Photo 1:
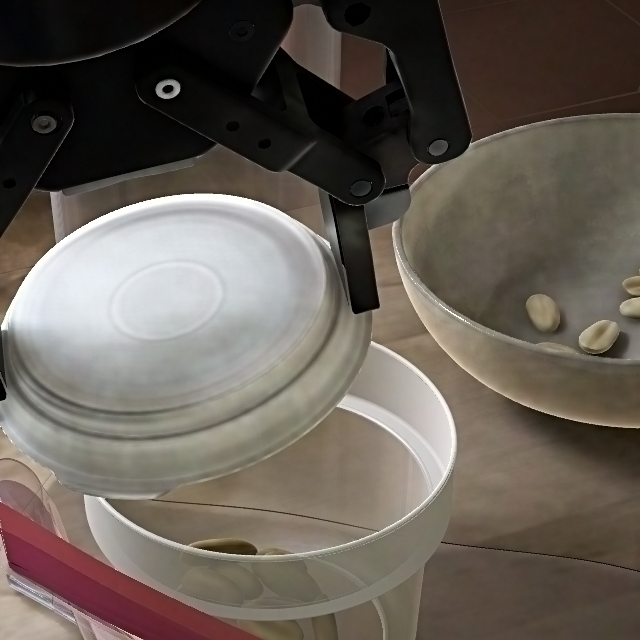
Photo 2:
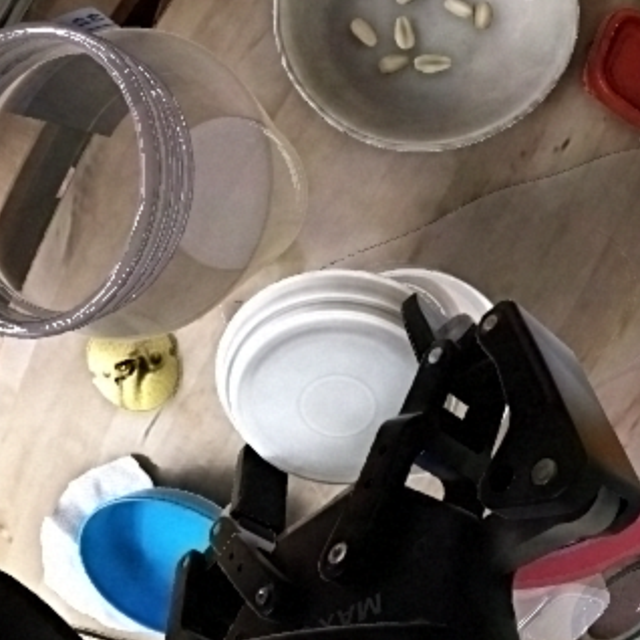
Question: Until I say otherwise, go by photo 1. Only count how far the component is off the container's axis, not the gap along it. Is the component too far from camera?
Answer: Yes
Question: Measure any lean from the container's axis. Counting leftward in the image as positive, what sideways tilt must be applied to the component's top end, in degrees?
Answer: -10°
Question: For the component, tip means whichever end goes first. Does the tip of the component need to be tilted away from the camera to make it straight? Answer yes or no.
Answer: no
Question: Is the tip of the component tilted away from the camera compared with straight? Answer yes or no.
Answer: yes
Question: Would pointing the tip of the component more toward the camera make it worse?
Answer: No
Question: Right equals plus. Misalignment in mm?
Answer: -21 mm
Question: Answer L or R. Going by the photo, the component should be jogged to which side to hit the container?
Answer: R
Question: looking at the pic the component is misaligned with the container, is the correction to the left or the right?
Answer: to the right
